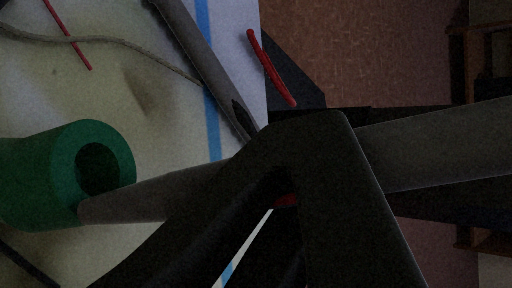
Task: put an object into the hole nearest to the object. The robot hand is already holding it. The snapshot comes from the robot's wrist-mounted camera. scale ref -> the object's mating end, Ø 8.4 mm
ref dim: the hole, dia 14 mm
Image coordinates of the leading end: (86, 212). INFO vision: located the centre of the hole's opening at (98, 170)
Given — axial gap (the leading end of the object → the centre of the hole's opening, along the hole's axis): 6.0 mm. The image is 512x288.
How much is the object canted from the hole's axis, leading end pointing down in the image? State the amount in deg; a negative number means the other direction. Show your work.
Leading end at (86, 212)
50 mm back along its center line: (290, 176)
If it were straight, that would be at (283, 178)
The difference has a component of 0.1 px up in the image
At about 5.87 px/mm, that's 0.1 / 5.87 = 0.0 mm
Its back end leans asin(0.0 / 50) = 0° that way
Answer: 0

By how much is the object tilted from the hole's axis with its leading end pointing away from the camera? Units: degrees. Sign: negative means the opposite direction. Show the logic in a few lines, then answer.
If it were straight, the object would be seen about 39° from end-on
It's seen about 42° from end-on
Its back end leans 42 - 39 = 3° farther from the camera, so its leading end points closer to the camera
Answer: -3

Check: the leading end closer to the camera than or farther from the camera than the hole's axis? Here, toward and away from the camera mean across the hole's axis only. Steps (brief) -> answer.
Leading end at (86, 212), hole at (98, 170)
Gap along the axis ≈ 6.0 mm
Pushed straight in, it lands at (69, 215)
Its miss has a component of 36.9 px closer to the camera
Scale that way ≈ 3.49 px/mm
Offset = 36.9 / 3.49 = 10.6 mm
Answer: closer

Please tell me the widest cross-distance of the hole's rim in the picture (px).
56

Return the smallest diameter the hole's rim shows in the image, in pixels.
45

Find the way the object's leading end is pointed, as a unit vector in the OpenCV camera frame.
[-0.87, 0.19, 0.45]
